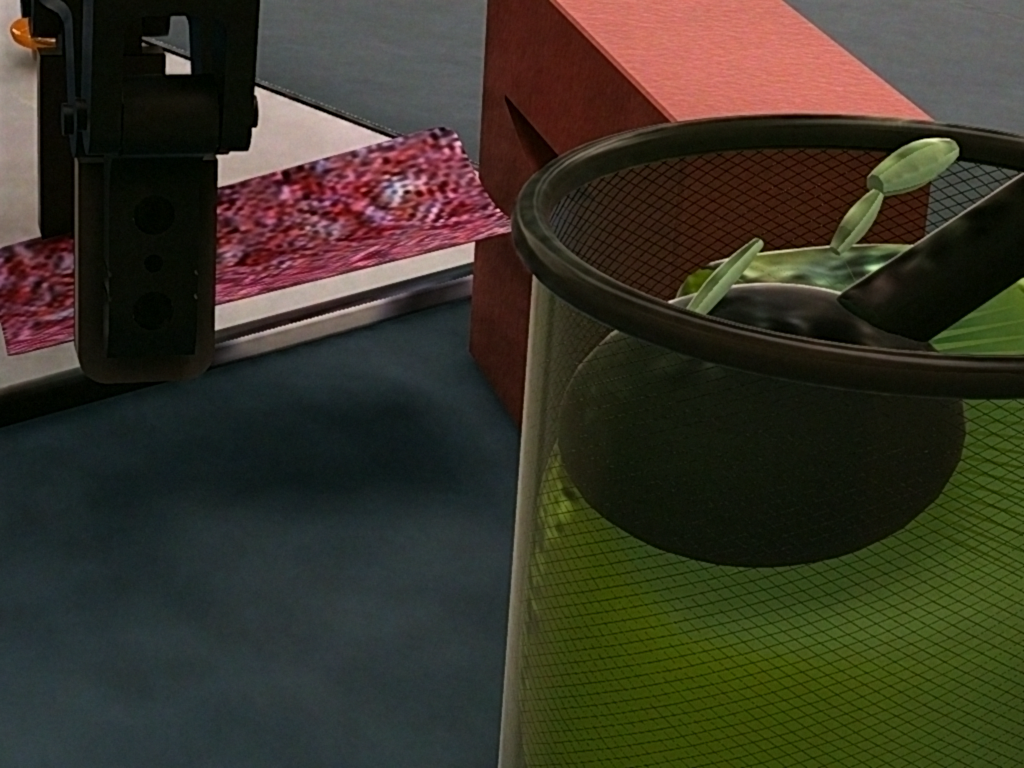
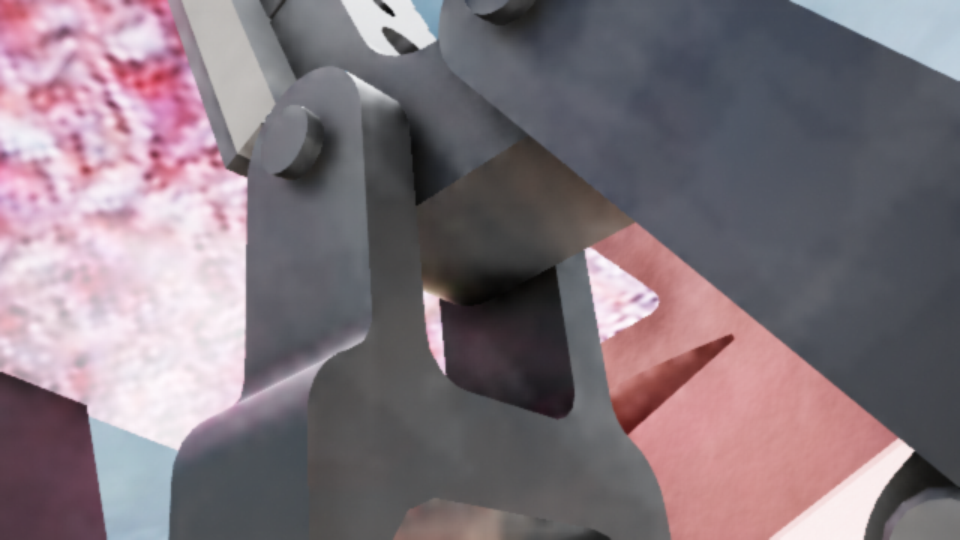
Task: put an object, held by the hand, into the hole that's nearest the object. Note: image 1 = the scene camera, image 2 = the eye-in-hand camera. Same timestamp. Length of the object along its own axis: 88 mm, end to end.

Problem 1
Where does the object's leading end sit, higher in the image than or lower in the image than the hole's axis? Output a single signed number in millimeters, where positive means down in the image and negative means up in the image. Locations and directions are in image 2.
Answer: -2.1
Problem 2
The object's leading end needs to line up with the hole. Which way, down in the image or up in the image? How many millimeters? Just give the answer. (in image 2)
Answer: down, 2.1 mm
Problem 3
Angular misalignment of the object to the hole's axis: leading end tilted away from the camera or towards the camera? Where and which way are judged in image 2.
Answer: towards
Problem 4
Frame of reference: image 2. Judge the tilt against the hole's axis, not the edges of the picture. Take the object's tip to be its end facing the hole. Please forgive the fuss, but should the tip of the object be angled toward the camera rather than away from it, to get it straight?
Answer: No
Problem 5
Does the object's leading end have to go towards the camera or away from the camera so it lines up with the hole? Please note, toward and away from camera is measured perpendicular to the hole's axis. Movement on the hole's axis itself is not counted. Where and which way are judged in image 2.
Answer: towards
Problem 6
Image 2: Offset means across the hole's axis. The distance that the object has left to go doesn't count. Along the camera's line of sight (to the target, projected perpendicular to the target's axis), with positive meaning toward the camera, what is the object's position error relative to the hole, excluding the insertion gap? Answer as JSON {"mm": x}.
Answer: {"mm": -3.0}
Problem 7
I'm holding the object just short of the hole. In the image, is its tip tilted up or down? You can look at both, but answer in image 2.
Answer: Down
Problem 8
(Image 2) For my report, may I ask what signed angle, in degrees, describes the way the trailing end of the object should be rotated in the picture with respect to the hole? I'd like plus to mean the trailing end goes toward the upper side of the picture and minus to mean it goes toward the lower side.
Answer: -9°
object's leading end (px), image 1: (491, 188)
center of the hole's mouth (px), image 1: (546, 166)
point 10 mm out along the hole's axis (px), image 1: (491, 168)
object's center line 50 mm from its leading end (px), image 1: (214, 260)
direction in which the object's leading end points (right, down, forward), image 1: [0.95, -0.26, 0.16]
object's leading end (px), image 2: (527, 413)
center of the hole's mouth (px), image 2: (580, 443)
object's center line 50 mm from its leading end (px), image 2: (237, 262)
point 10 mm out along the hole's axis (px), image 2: (538, 431)
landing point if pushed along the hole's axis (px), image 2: (569, 426)
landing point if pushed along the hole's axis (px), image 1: (545, 186)
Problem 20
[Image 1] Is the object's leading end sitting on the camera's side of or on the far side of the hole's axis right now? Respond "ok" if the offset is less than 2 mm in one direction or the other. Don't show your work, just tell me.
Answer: ok
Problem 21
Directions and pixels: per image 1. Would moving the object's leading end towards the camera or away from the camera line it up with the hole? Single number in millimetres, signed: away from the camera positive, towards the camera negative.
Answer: -1.0
